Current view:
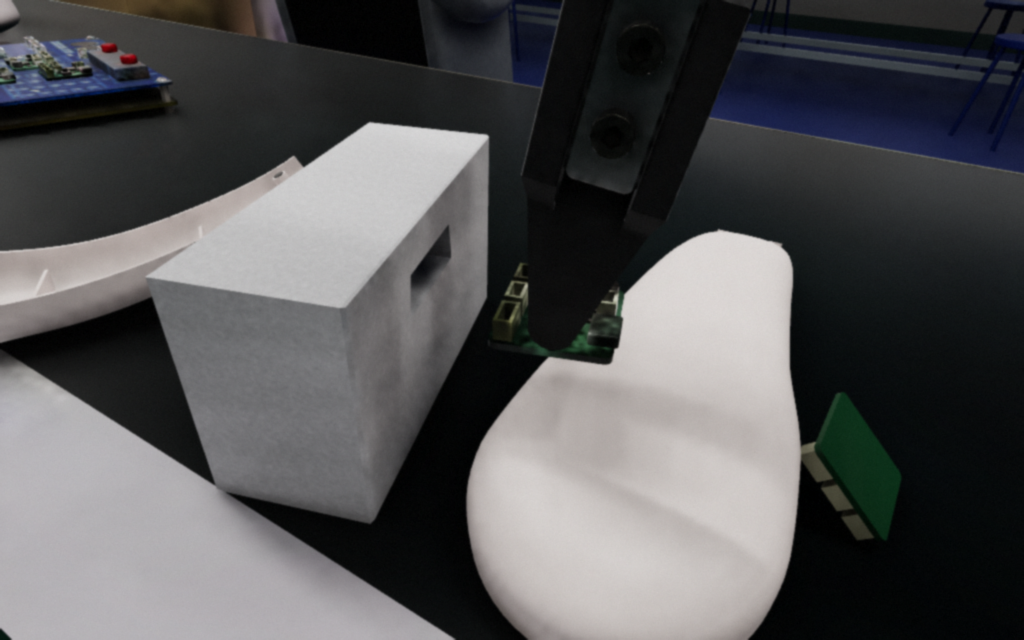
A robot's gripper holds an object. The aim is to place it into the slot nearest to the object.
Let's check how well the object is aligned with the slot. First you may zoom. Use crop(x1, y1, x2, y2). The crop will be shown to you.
crop(170, 140, 600, 570)
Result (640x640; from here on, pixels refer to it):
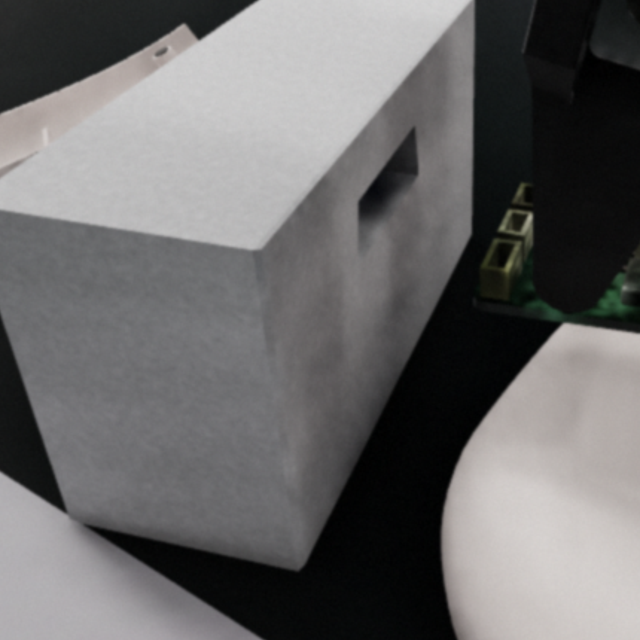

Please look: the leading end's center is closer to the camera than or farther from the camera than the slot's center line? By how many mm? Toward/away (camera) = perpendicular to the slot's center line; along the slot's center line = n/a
closer, 17.8 mm

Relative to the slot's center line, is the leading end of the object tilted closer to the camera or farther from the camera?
farther

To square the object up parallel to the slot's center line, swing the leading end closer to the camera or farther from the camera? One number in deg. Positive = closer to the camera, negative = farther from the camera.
1.7

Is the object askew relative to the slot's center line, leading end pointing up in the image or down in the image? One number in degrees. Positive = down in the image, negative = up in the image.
1.2

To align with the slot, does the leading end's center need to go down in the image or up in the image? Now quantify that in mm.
up, 4.9 mm

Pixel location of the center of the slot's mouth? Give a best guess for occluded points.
(389, 189)

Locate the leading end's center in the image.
(494, 239)

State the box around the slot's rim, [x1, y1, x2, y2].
[357, 127, 418, 262]

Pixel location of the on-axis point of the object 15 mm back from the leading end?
(607, 254)

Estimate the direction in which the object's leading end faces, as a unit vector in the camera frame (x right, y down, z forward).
[-0.97, -0.13, 0.20]

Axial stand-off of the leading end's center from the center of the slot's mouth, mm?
20.9 mm

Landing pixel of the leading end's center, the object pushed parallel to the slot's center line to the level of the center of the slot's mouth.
(345, 217)
